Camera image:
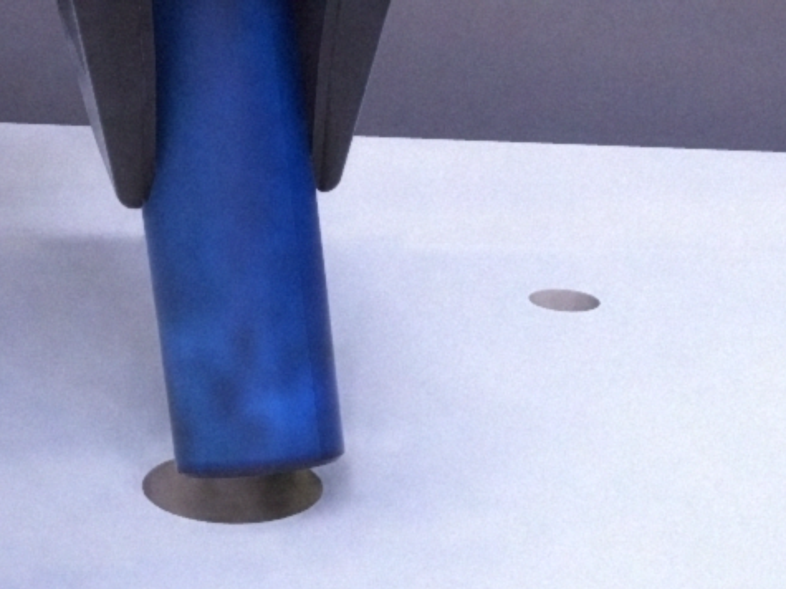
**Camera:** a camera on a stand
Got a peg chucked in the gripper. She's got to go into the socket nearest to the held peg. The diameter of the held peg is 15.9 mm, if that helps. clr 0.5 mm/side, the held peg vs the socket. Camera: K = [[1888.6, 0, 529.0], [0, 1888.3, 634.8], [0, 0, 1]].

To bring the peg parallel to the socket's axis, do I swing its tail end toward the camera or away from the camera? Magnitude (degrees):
toward, 17°
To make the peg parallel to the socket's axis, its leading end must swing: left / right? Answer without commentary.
left
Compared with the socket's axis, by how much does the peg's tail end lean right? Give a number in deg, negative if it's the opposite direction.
-7
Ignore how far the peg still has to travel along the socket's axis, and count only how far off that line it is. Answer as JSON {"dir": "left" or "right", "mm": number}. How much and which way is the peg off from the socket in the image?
{"dir": "right", "mm": 2.7}
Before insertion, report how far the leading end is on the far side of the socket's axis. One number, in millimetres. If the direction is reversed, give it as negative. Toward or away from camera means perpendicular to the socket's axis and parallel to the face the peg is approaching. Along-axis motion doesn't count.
-3.9
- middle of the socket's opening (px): [233, 484]
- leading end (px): [261, 465]
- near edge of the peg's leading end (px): [258, 476]
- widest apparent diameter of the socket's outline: 178 px
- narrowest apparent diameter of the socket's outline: 72 px
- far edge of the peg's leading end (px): [264, 455]
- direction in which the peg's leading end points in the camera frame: [0.09, 0.97, 0.22]
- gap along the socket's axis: 3.8 mm
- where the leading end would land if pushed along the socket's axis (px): [261, 502]
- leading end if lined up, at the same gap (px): [233, 448]
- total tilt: 18°
